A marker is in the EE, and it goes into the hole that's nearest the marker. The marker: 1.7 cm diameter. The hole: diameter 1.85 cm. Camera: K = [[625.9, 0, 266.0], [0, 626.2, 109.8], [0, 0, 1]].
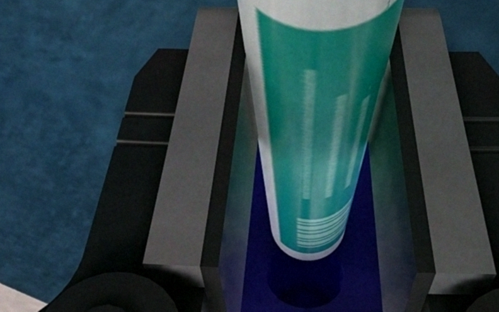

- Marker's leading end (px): (307, 223)
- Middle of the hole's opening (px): (305, 273)
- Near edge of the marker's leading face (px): (306, 261)
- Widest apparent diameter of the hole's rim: 78 px
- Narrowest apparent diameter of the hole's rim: 65 px
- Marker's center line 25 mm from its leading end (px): (309, 189)
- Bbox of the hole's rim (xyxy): [266, 242, 344, 308]
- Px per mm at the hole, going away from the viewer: 3.5
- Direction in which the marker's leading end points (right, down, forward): [0.05, 0.43, 0.90]
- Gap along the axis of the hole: 12.1 mm
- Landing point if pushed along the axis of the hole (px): (306, 256)
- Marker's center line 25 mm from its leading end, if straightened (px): (310, 143)

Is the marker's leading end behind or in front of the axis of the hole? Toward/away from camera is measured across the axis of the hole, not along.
Behind

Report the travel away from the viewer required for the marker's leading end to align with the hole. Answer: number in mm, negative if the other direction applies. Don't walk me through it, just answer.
-4.9

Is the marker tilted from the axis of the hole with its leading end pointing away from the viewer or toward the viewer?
Away

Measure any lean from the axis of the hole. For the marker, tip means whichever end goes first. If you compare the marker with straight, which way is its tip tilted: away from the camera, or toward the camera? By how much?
Away from the camera, 26 degrees
